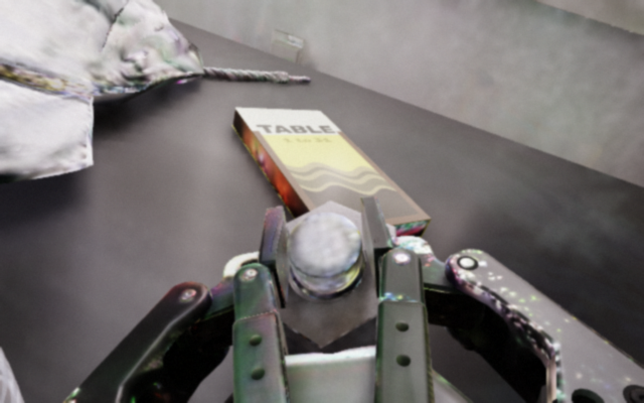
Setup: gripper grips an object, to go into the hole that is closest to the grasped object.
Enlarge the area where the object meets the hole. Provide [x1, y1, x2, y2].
[230, 180, 390, 340]
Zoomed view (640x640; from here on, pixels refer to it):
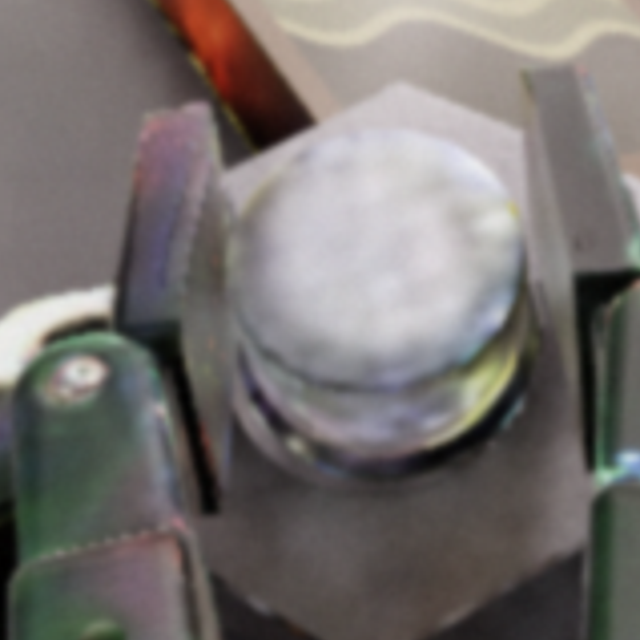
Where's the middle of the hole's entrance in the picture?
(382, 337)
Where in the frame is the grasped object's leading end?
(388, 338)
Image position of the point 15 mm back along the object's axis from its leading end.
(374, 266)
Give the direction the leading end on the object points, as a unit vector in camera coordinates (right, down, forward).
[0.10, 0.60, 0.79]
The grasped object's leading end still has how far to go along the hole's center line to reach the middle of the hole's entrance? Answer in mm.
3 mm
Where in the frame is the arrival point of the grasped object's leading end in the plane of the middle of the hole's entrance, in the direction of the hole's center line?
(392, 352)
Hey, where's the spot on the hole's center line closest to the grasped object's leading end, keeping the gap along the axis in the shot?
(377, 324)
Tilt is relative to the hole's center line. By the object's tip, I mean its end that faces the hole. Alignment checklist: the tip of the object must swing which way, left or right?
right
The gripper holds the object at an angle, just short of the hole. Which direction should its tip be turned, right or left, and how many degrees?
Right, 4 degrees
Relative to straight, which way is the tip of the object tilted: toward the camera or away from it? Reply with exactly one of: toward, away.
away
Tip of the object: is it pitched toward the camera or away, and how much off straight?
Away, 3°
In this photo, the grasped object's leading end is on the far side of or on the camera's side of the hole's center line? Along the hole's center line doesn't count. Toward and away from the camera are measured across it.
camera's side
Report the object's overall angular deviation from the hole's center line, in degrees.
5 degrees
